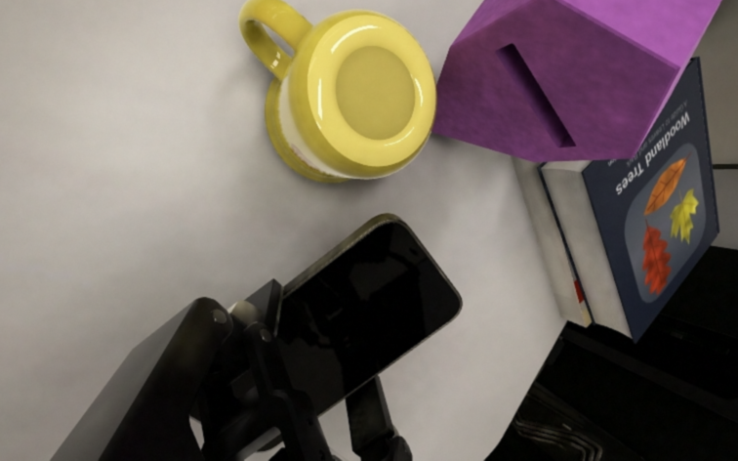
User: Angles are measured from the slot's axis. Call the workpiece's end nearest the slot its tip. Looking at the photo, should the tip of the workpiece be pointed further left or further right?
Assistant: It should be pointed further left.
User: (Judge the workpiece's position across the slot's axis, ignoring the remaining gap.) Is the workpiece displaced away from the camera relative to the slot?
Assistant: No
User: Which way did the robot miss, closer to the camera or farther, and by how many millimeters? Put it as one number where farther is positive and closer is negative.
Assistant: -5 mm
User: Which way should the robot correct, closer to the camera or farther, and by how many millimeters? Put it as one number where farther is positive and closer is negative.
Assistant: +5 mm
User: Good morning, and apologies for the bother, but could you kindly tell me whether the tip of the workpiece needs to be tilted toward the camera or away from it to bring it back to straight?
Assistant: Away
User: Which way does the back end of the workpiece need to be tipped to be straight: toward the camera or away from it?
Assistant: The back end needs to be tipped toward the camera.
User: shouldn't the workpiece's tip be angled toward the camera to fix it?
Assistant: no
